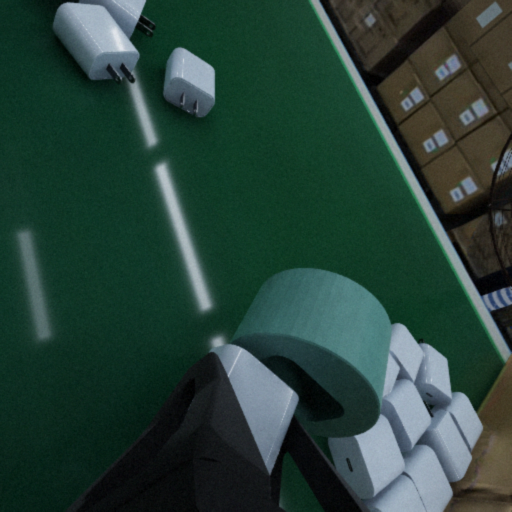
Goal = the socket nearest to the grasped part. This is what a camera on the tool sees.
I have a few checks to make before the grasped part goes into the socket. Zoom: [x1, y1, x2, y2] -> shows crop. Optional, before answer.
[130, 222, 420, 512]
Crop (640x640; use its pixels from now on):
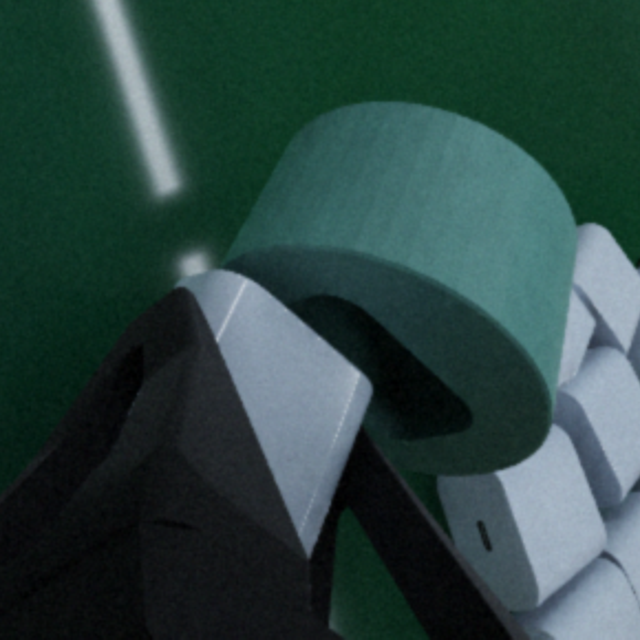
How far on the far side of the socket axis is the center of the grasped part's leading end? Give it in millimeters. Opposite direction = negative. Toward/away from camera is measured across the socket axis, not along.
-5.1
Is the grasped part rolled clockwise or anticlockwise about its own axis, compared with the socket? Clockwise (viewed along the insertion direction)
clockwise
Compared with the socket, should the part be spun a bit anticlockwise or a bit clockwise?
anticlockwise
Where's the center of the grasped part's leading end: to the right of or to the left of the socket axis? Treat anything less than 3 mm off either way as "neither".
left
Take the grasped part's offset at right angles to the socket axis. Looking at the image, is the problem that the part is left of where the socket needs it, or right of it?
It's left of it.
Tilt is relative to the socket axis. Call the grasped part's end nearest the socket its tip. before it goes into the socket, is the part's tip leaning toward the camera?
yes
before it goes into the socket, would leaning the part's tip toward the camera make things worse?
yes
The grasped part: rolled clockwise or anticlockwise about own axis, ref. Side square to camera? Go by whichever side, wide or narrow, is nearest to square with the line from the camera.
clockwise
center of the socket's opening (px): (365, 371)
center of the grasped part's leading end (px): (274, 335)
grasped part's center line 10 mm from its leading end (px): (252, 380)
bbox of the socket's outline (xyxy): [263, 295, 471, 440]
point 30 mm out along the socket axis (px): (314, 517)
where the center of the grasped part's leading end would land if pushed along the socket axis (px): (282, 318)
